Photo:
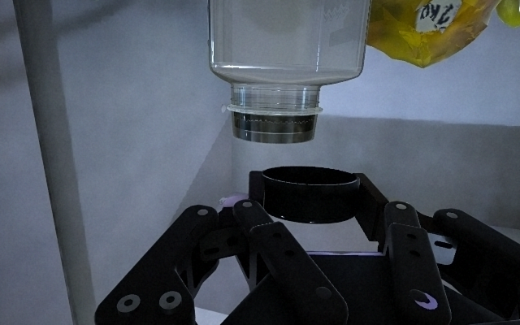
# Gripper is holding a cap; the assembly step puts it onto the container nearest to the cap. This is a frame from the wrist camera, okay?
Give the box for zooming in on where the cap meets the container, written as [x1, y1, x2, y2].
[190, 0, 480, 290]
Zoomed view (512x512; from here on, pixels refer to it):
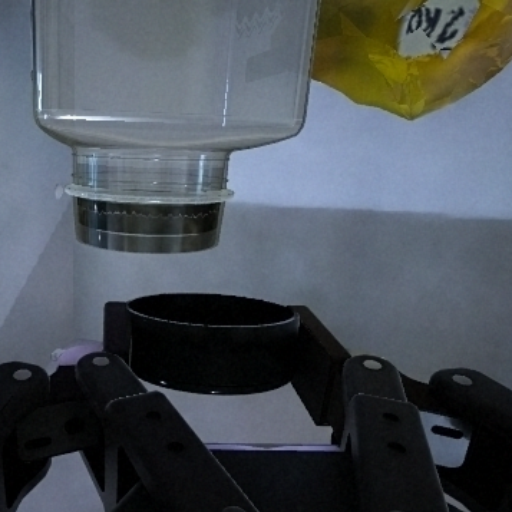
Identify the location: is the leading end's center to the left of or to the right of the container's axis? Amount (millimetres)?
Right, 21.7 mm
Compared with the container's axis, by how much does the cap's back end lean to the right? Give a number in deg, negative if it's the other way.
1.1
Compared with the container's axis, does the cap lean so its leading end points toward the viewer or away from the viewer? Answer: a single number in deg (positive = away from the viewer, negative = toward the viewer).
7.1
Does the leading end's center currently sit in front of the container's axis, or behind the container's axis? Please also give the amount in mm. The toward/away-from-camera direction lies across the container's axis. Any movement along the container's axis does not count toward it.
Hard to tell from this view: probably between 17.0 mm in front and 6.0 mm in front. I'd look again from closer, or from another side.
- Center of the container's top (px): (146, 238)
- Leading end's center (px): (209, 307)
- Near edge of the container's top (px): (140, 254)
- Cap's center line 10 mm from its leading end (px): (207, 337)
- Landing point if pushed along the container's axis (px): (213, 251)
